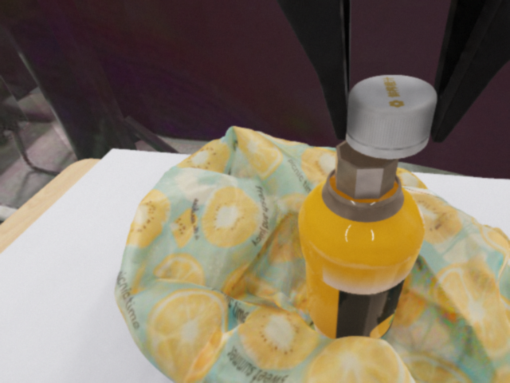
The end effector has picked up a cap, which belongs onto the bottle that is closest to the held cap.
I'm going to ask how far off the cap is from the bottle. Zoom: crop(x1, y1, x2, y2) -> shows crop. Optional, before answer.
crop(320, 80, 480, 240)
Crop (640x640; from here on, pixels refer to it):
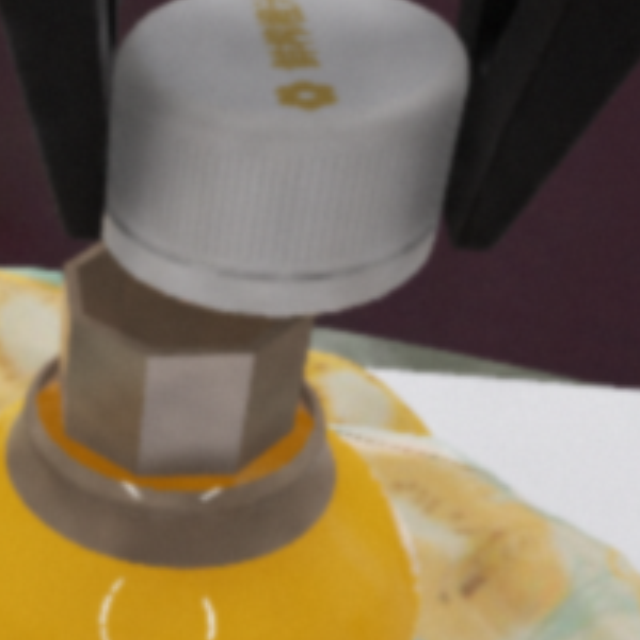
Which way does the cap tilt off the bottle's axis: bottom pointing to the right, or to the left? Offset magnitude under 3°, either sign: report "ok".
ok
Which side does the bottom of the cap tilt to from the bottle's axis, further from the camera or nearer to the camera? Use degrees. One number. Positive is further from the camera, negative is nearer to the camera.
1
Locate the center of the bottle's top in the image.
[184, 286]
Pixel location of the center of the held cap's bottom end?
[260, 224]
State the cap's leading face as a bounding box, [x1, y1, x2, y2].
[99, 145, 432, 317]
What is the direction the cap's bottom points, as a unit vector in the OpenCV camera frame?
[0.13, 0.74, 0.66]
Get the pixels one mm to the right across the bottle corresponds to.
10.1
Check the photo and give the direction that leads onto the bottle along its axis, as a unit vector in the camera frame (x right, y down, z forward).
[0.12, 0.75, 0.64]
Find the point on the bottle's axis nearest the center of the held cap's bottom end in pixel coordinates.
[191, 226]
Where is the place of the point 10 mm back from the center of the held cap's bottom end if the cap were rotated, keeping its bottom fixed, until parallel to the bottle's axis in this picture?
[273, 133]
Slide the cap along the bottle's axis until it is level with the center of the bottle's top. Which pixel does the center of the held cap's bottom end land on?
[251, 284]
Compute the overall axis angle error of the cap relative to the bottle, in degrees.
1°
